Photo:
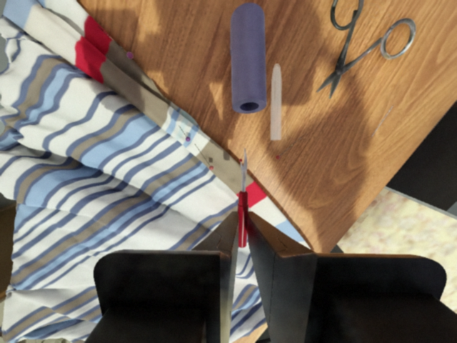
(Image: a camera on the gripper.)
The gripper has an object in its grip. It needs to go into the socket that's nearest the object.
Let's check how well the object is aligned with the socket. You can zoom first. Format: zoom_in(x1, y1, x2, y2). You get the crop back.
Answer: zoom_in(170, 70, 300, 200)
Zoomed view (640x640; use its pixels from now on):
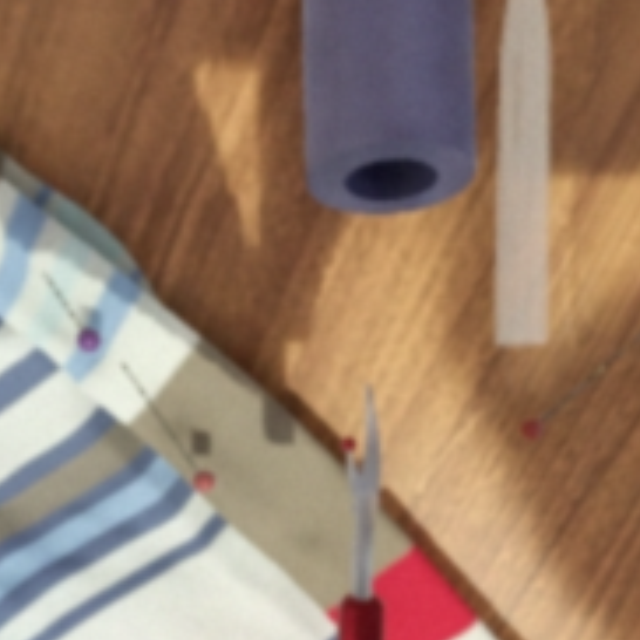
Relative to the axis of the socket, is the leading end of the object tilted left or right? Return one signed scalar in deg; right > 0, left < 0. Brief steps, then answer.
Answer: Leading end at (369, 383)
30 mm back along its center line: (362, 613)
If it were straight, that would be at (374, 629)
The difference has a component of 13.4 px left
At about 7.94 px/mm, that's 13.4 / 7.94 = 1.7 mm
Its back end leans asin(1.7 / 30) = 3° that way, so its leading end points right
So: 3
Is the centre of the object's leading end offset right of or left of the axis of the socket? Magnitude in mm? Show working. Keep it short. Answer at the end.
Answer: Leading end at (369, 383), socket at (390, 181)
Gap along the axis ≈ 25.5 mm
Pushed straight in, it lands at (365, 176)
Its miss has a component of 24.6 px left
Scale that way ≈ 8.14 px/mm
Offset = 24.6 / 8.14 = 3.0 mm
So: Left, 3.0 mm
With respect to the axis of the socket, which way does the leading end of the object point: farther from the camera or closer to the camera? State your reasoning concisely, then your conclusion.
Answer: If it were straight, the object would be seen about 80° from end-on
It's seen about 95° from end-on
Its back end leans 95 - 80 = 15° farther from the camera, so its leading end points closer to the camera
So: Closer
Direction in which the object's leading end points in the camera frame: [0.01, -0.97, -0.23]
